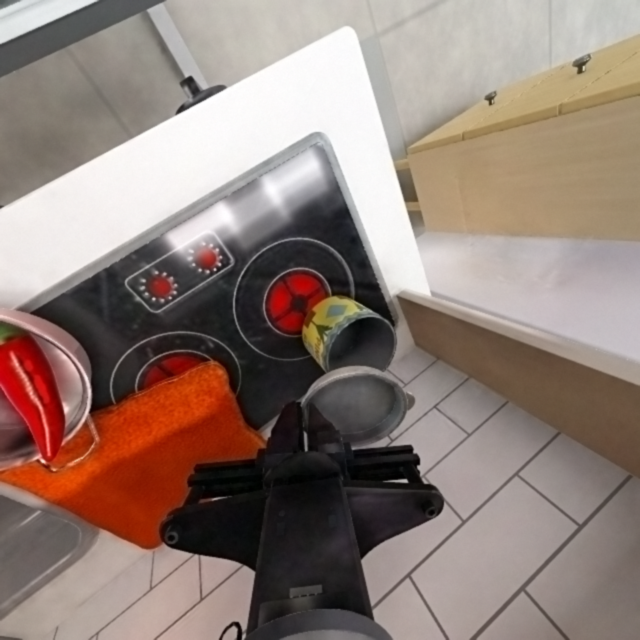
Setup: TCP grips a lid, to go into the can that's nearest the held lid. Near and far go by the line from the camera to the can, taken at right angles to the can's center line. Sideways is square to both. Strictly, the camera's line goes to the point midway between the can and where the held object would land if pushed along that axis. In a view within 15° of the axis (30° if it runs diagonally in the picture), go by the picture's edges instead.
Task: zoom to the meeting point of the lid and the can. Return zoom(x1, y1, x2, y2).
zoom(180, 240, 440, 500)
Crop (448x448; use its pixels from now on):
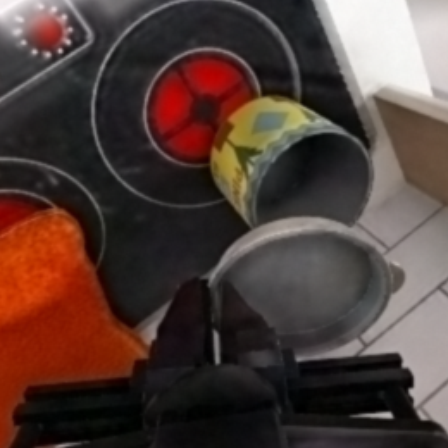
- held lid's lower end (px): [294, 278]
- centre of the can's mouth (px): [315, 194]
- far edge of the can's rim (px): [346, 228]
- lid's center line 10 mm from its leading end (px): [299, 301]
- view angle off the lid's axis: 49°
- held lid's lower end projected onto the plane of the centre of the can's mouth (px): [251, 226]
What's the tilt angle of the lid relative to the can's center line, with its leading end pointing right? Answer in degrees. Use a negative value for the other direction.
20
